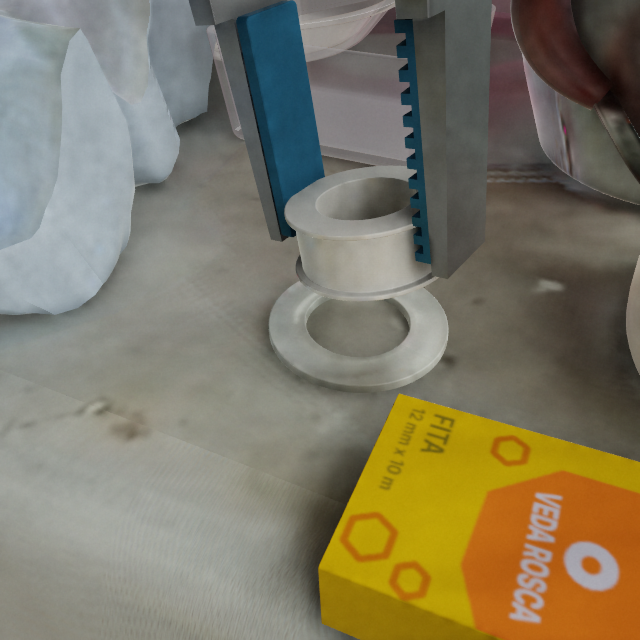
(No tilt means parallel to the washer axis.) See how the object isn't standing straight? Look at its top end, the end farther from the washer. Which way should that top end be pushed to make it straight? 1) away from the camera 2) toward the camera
2
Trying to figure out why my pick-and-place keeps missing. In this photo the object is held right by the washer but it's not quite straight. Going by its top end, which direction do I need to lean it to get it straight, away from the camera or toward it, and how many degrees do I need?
Toward the camera, 6°
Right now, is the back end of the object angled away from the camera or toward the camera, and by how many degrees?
Away from the camera, 6 degrees
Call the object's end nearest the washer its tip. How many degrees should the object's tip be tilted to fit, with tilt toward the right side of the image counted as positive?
-7°
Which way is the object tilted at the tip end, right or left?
Right
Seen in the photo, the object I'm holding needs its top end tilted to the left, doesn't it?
No
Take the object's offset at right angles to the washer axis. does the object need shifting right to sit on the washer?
no
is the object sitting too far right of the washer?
yes
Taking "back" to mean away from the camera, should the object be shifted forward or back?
back
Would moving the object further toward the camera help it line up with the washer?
No
